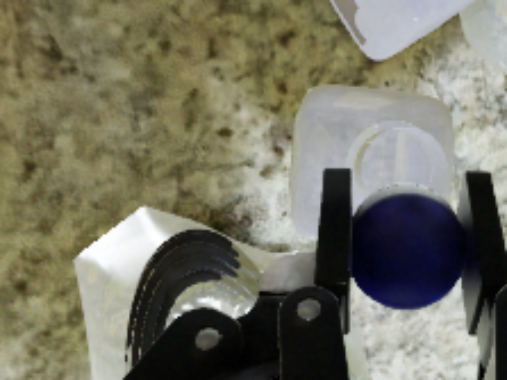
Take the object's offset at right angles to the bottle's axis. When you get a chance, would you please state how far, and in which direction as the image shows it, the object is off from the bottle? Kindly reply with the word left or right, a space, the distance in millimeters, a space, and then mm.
left 3 mm
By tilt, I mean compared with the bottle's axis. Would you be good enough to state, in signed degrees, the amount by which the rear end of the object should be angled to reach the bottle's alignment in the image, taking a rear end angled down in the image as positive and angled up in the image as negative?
-5°
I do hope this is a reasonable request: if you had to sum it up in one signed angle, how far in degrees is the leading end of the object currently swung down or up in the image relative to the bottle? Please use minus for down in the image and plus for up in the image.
+5°
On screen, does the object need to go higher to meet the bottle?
Yes
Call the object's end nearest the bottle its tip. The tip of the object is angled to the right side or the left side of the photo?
It is angled to the right side.
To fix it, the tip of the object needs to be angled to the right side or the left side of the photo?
It needs to be angled to the left side.
